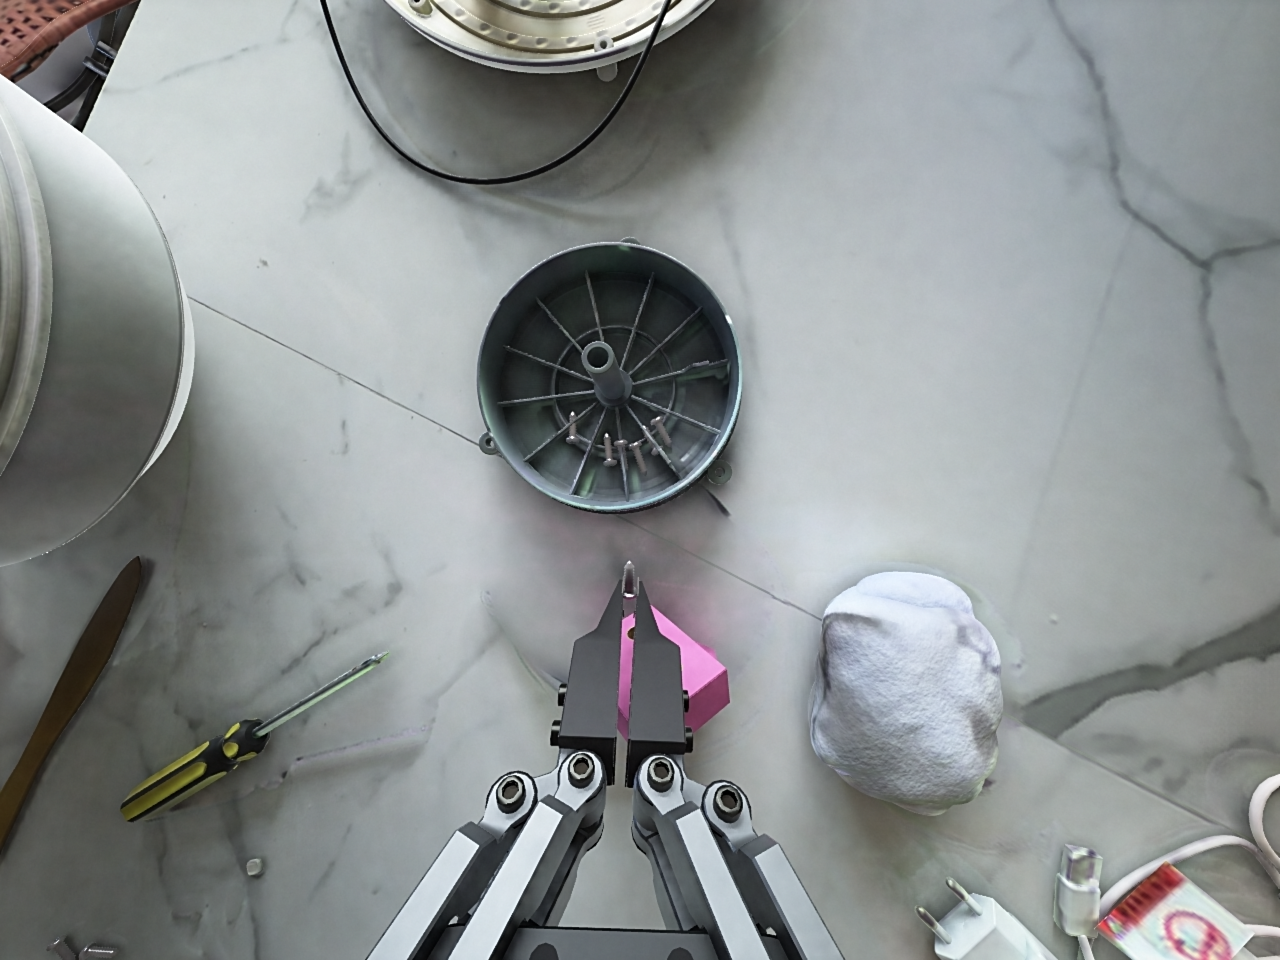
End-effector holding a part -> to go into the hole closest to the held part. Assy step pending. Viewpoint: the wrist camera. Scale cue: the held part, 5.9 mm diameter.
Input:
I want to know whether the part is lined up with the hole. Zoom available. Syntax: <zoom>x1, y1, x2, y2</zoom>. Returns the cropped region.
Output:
<zoom>580, 540, 730, 690</zoom>
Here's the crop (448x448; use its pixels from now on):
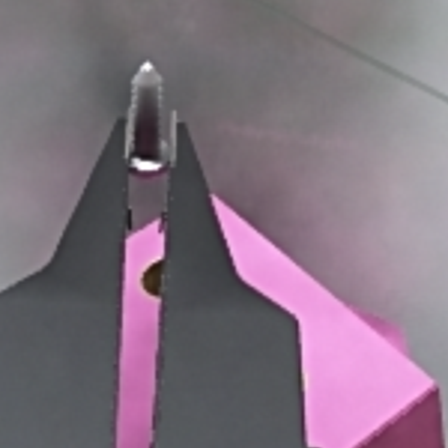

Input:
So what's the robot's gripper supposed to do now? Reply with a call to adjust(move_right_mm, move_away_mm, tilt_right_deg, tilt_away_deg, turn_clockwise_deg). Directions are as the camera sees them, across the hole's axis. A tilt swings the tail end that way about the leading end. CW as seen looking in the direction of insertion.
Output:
adjust(-0.3, 3.5, -9, 3, 0)

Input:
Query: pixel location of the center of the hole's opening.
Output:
(167, 277)

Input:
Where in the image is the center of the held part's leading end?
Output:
(147, 167)

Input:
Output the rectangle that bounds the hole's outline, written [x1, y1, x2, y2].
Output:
[141, 258, 193, 297]

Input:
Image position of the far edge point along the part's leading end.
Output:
(144, 150)

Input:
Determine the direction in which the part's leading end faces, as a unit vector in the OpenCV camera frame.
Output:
[-0.01, 0.90, 0.44]

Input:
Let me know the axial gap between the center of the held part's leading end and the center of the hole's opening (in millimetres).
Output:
21 mm

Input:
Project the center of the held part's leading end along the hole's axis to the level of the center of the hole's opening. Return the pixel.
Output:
(173, 296)
